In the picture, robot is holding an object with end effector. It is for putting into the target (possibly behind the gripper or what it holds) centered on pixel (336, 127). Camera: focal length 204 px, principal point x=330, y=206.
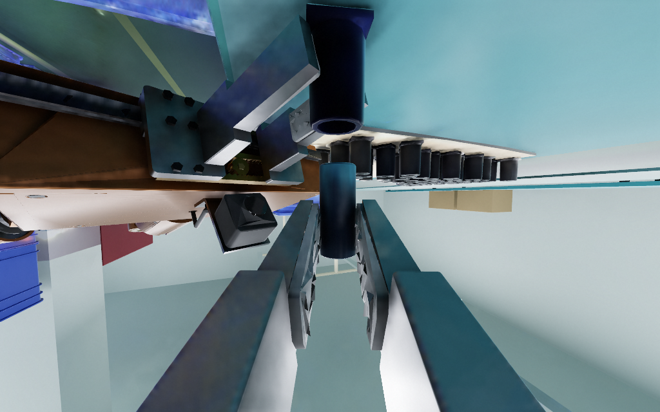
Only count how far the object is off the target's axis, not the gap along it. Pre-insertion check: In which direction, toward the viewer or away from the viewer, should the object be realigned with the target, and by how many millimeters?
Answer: Away from the viewer, 3 mm
